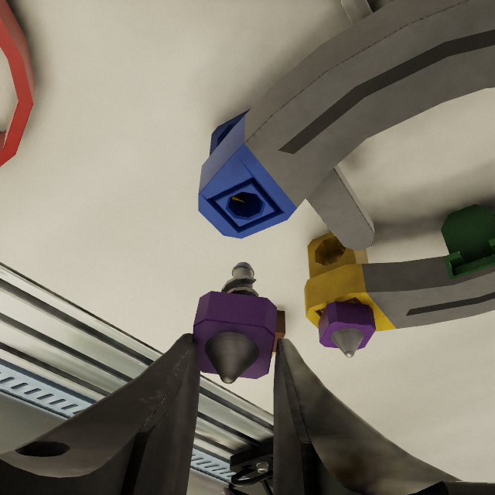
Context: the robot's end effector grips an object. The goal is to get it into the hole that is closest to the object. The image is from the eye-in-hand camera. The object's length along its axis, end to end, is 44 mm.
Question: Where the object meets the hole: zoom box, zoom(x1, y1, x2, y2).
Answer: zoom(140, 130, 400, 390)
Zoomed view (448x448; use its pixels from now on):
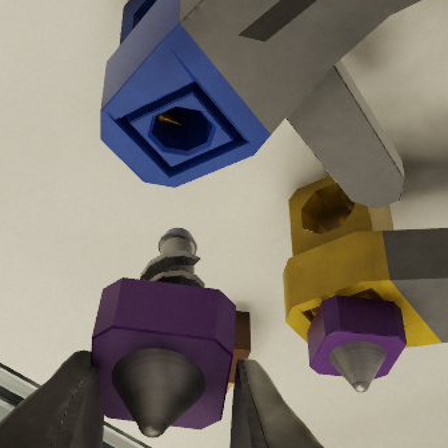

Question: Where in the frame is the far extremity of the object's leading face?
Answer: (178, 250)

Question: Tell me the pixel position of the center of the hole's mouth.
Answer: (181, 131)

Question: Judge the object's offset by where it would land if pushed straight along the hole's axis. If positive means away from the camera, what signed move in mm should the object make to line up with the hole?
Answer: +3.1 mm

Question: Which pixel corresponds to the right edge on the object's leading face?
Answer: (196, 239)

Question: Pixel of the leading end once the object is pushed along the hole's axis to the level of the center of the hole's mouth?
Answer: (182, 121)

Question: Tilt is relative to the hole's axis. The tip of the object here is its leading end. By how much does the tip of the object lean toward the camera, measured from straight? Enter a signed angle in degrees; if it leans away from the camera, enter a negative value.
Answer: -11°

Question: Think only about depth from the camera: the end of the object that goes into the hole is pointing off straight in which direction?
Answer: Away from the camera

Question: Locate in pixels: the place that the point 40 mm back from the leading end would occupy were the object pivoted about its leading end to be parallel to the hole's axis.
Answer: (172, 440)

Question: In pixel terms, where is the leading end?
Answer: (178, 237)

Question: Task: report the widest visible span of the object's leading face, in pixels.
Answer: 34 px

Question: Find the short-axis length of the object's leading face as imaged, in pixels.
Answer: 26 px

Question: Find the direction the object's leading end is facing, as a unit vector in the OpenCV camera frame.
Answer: [0.08, -0.61, 0.79]

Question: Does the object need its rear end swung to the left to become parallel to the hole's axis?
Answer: No

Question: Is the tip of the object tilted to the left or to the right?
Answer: The tip is tilted to the right.

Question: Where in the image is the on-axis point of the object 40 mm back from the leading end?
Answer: (154, 411)

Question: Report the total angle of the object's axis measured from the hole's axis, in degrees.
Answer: 12°
